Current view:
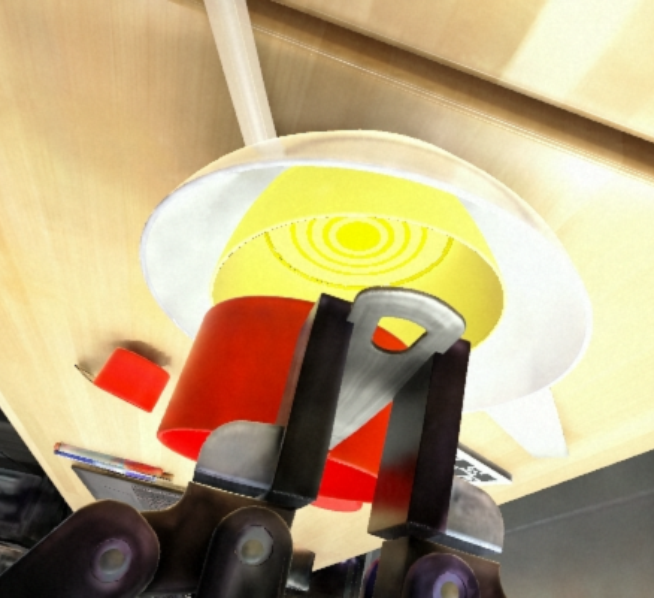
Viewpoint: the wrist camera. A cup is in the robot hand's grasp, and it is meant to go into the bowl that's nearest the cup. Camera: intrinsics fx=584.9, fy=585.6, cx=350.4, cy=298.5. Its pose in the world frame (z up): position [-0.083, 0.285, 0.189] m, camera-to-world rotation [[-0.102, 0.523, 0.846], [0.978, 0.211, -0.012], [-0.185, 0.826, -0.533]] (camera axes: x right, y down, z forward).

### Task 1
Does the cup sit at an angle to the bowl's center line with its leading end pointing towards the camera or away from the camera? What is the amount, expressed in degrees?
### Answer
5.7 degrees towards

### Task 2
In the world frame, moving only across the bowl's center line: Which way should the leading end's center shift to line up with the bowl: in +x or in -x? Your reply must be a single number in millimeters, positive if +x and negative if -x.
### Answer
+0.7

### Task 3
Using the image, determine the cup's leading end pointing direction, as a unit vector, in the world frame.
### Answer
[-0.10, 0.02, -0.99]

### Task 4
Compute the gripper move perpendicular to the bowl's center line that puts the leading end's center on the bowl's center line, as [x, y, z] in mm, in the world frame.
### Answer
[0.7, 14.5, 0.0]

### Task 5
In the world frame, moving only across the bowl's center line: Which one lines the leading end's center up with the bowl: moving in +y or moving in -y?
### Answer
+y
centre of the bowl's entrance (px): x=355, y=324
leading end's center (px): x=312, y=346
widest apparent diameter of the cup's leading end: 219 px
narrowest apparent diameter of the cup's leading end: 80 px
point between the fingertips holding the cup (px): x=381, y=335
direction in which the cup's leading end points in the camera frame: [0.22, -0.87, 0.45]
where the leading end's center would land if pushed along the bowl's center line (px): x=320, y=315
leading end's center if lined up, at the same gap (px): x=349, y=355
